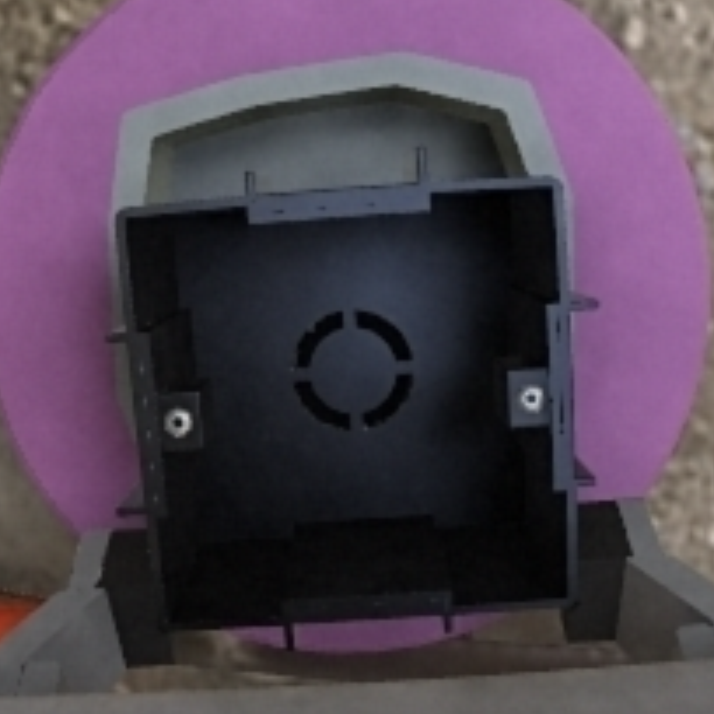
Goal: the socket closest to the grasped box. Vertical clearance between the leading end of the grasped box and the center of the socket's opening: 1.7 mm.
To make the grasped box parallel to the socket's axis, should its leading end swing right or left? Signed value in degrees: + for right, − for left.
1

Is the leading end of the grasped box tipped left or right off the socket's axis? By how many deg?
1° left

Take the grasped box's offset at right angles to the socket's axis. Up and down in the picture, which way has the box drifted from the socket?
Down

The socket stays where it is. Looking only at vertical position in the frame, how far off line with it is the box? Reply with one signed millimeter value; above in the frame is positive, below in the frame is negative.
-13.5 mm
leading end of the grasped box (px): (353, 369)
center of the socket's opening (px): (341, 295)
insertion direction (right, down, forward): [0.08, -0.24, 0.97]
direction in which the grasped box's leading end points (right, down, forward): [0.07, -0.24, 0.97]
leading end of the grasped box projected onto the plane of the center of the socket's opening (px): (353, 368)
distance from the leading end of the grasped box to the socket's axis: 13.7 mm
